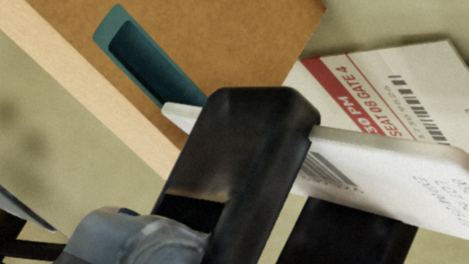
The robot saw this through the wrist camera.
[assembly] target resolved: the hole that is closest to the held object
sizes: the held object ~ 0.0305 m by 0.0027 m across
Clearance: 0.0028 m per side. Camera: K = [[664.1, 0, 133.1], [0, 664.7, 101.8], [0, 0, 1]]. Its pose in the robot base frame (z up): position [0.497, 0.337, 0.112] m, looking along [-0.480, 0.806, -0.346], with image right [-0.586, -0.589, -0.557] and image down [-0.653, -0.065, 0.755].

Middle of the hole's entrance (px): x=170, y=88
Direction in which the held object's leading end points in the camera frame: [-0.52, -0.09, 0.85]
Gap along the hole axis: 6 mm
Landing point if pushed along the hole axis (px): x=190, y=140
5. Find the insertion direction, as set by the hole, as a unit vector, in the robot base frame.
[-0.05, 1.00, 0.00]
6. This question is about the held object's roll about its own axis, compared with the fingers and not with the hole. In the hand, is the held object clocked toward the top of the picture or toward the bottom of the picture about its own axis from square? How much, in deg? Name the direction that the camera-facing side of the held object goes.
Down, 0.8°
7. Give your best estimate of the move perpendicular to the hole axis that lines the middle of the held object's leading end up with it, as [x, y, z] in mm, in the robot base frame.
[12.2, 0.7, -5.0]
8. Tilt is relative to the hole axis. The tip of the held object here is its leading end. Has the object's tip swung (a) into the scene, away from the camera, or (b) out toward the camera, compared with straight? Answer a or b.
a
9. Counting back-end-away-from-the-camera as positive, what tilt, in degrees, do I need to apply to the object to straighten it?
1.9 degrees
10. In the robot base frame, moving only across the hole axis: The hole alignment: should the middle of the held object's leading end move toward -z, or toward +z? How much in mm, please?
-z, 5 mm
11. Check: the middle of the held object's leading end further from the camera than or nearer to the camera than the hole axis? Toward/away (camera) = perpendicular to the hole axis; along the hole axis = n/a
Further
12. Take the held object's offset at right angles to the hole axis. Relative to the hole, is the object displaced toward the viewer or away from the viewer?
Away from the viewer
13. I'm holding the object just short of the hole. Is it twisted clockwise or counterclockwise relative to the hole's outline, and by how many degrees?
Counterclockwise, 6.0 degrees.
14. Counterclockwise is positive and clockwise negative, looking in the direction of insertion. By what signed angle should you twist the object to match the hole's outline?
-6.0°
